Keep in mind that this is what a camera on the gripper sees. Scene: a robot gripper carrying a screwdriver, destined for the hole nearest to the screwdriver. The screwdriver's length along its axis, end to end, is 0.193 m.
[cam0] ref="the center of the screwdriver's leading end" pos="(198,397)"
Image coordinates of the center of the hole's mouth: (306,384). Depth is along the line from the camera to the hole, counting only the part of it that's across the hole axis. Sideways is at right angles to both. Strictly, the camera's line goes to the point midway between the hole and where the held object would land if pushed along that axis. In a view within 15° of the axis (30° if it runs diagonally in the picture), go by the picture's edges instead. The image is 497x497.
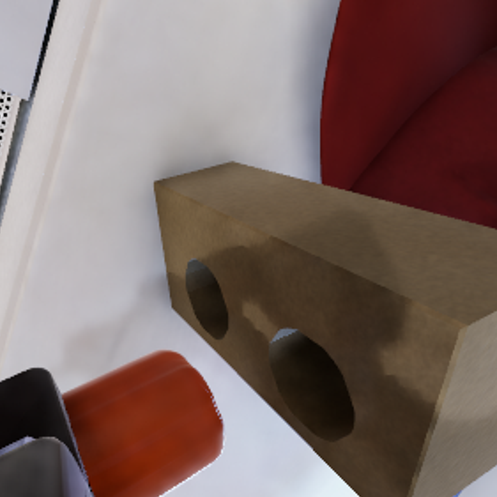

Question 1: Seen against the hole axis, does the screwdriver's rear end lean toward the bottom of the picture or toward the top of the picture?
down
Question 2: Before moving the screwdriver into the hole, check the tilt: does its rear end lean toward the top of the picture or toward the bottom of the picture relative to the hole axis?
down
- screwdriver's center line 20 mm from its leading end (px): (123,438)
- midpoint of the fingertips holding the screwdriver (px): (31,444)
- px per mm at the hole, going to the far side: 2.0
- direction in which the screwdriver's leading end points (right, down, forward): [0.86, -0.37, 0.35]
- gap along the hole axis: 28.1 mm
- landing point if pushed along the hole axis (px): (291,354)
